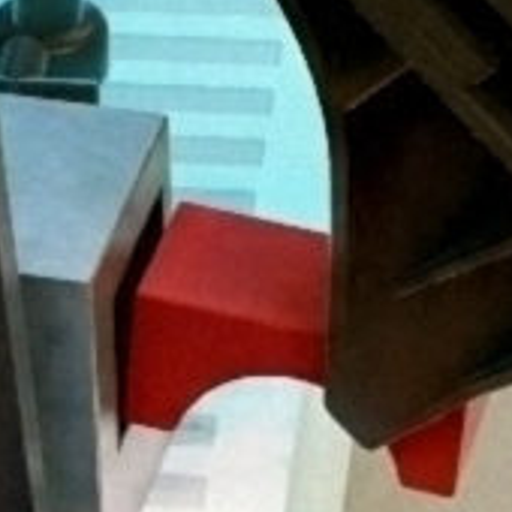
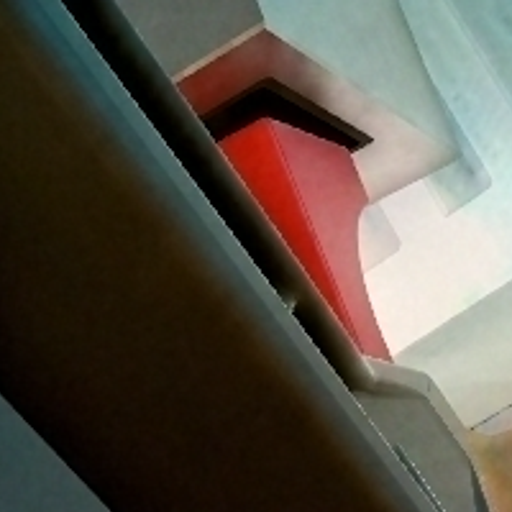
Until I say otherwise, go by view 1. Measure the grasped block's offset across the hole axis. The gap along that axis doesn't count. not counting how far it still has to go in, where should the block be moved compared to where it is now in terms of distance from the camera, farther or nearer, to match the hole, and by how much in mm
farther, 1 mm
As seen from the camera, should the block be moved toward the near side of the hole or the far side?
far
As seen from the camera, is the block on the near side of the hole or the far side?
near
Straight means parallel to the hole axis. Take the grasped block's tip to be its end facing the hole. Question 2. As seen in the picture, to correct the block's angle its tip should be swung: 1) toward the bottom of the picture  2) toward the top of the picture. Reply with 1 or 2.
1
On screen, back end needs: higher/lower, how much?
Higher, 5°
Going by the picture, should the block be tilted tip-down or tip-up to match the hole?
tip-down
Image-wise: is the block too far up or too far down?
Too far up
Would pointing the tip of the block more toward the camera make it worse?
Yes
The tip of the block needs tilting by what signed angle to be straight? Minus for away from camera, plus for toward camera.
-3°
